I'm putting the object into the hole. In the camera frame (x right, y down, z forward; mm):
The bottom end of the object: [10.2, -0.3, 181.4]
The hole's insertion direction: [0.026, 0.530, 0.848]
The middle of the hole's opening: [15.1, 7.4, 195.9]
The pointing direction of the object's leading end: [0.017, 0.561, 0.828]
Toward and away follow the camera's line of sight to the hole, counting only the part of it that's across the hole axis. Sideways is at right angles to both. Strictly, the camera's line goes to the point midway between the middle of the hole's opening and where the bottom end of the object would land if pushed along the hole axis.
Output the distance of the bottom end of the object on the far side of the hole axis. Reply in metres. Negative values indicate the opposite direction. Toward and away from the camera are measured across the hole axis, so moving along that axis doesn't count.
-0.0015

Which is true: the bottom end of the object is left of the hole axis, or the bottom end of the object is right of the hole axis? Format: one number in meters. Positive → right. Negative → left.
-0.0044

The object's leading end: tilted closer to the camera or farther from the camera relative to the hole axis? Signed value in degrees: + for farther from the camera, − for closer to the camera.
-2.2
